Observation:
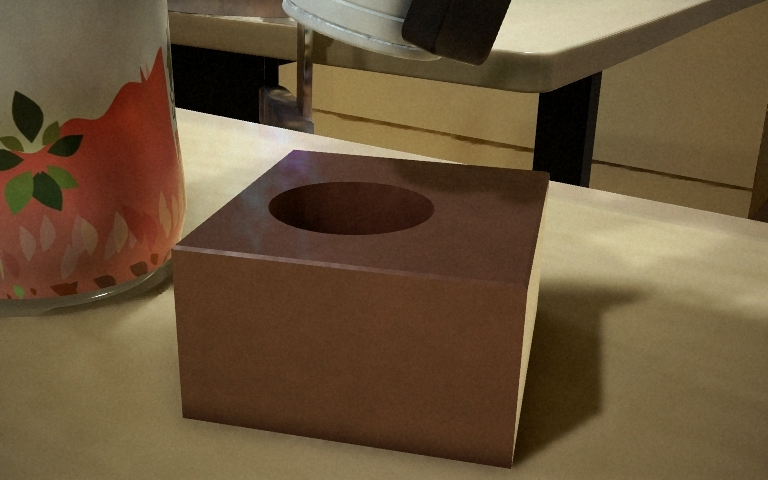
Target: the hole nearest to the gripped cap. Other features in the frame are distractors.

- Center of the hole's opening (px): x=351, y=205
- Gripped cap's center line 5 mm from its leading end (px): x=370, y=5
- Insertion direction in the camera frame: [-0.02, 0.93, 0.36]
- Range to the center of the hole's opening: 17.3 cm
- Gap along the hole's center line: 33.0 mm
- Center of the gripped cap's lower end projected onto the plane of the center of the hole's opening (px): x=360, y=196
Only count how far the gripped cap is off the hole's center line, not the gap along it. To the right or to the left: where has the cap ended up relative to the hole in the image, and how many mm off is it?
To the right, 1.8 mm
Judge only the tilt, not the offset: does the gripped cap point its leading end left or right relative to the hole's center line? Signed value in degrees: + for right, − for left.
-15
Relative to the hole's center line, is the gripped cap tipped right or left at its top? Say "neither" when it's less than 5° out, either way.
Right
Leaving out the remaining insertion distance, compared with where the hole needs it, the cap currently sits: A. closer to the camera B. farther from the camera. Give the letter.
B
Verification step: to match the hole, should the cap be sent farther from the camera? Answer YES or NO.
NO
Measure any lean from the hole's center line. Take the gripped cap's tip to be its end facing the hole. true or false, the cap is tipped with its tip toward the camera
false
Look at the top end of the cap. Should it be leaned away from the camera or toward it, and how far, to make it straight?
Away from the camera, 4 degrees
